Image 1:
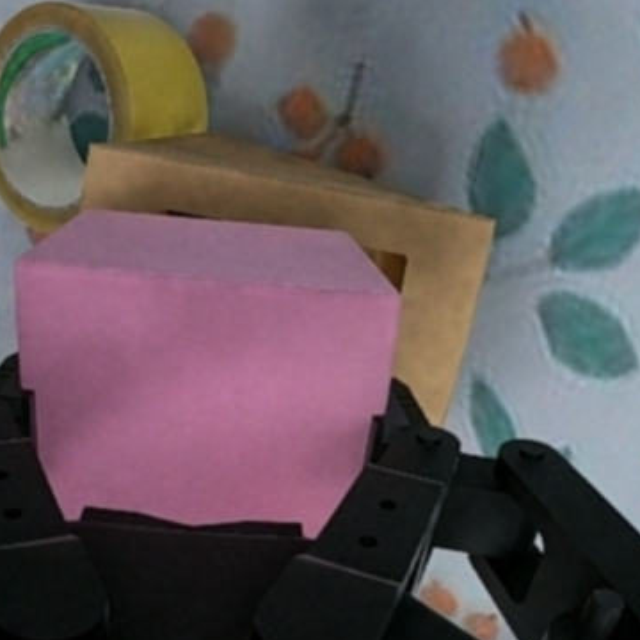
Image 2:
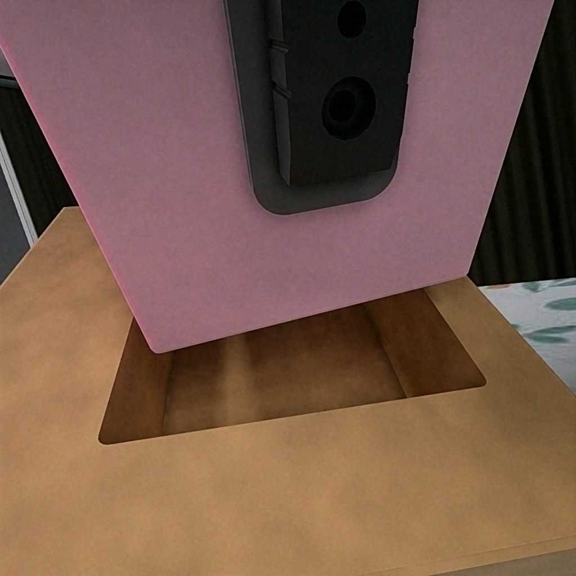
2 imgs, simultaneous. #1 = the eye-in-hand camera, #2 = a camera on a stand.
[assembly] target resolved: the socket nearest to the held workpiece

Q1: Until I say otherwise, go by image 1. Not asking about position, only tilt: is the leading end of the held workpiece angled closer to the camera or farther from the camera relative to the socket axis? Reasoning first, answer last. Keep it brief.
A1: Leading end at (209, 341)
50 mm back along its center line: (200, 430)
If it were straight, that would be at (205, 414)
The difference has a component of 16.2 px farther from the camera
At about 4.37 px/mm, that's 16.2 / 4.37 = 3.7 mm
Its back end leans asin(3.7 / 50) = 4° that way, so its leading end points closer to the camera
Answer: Closer
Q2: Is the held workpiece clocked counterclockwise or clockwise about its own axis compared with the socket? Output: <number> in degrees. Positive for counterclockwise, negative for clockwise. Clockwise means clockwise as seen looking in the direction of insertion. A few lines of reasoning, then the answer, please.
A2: Across its leading end, its midline runs from (81, 328) to (337, 350)
Matched to the socket, that would run from (82, 316) to (335, 361)
So it's rolled about 6° counterclockwise
Answer: 6
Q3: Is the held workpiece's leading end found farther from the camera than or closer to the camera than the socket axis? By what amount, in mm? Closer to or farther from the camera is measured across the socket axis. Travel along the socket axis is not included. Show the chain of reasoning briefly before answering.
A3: Image 1: leading end at (209, 341), socket at (265, 353)
Image 2: leading end at (284, 234), socket at (282, 288)
Let g be the gap along the axis, d the offset away from image 1's camera, and s the offset to the right in image 1
s ≈ -15.4 mm
In image 1 it looks -6.5 mm out along the axis: 0.33 g + 0.94 d + 0.12 s = -6.5
In image 2 it looks 15.3 mm out along the axis: 0.78 g - 0.24 d - 0.58 s = 15.3
Solving: g = 6.0 mm, d = -7.1 mm
Answer: Closer, 7.1 mm
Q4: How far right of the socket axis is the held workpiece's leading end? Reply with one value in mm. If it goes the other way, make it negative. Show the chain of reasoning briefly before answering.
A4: Leading end at (209, 341), socket at (265, 353)
Gap along the axis ≈ 6.1 mm
Pushed straight in, it lands at (209, 334)
Its miss has a component of 53.7 px left
Scale that way ≈ 3.48 px/mm
Offset = 53.7 / 3.48 = 15.4 mm
Answer: -15.4
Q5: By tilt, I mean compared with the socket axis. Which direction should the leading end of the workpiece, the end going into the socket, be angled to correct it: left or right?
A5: left
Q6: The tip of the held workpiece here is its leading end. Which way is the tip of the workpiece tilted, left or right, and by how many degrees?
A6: Right, 2 degrees
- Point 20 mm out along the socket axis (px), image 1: (270, 377)
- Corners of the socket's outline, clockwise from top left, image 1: (160, 208), (414, 254), (356, 475), (122, 440)
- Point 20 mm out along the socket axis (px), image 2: (281, 217)
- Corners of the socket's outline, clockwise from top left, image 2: (159, 228), (371, 214), (498, 392), (95, 444)
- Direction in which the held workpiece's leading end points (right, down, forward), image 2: [0.08, 0.78, 0.62]
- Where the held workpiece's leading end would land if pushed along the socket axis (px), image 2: (284, 252)
